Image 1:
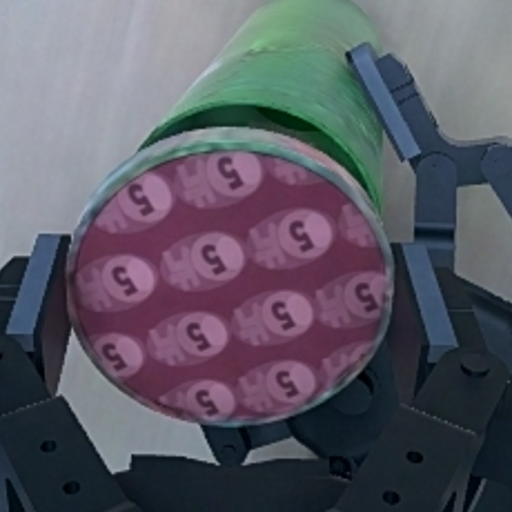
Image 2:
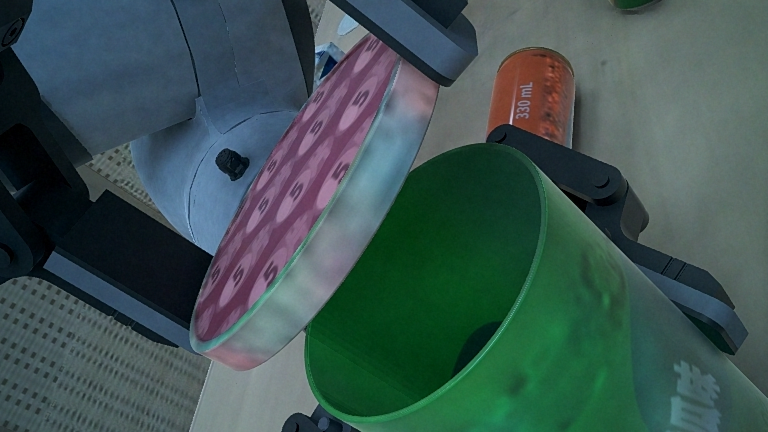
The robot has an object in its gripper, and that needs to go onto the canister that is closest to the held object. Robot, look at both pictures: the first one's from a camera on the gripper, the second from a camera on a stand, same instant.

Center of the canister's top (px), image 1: x=245, y=231
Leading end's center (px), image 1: x=229, y=275
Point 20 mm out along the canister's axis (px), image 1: x=232, y=263
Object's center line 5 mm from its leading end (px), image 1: x=229, y=287
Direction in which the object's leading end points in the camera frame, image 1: [0.02, -0.41, 0.91]
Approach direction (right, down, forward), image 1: [0.19, -0.31, 0.93]
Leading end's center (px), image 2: x=323, y=200
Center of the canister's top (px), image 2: x=410, y=269
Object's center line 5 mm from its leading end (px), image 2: x=301, y=186
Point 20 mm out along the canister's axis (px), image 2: x=342, y=216
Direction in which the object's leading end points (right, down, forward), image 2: [0.80, 0.50, 0.33]
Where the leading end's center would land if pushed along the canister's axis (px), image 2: x=409, y=266
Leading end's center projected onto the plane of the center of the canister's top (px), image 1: x=245, y=234
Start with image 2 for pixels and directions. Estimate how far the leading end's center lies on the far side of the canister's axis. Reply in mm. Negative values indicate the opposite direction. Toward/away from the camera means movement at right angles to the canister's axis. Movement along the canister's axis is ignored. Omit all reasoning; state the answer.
0.8
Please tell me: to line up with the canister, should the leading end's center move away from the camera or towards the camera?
Towards
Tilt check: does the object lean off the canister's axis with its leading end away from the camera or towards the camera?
Towards
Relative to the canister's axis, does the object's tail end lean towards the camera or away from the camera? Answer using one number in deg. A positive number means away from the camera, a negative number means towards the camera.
10
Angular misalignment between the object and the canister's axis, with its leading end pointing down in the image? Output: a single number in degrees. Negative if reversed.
-6
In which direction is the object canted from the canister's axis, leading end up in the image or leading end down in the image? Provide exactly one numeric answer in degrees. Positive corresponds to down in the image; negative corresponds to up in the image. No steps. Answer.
-6
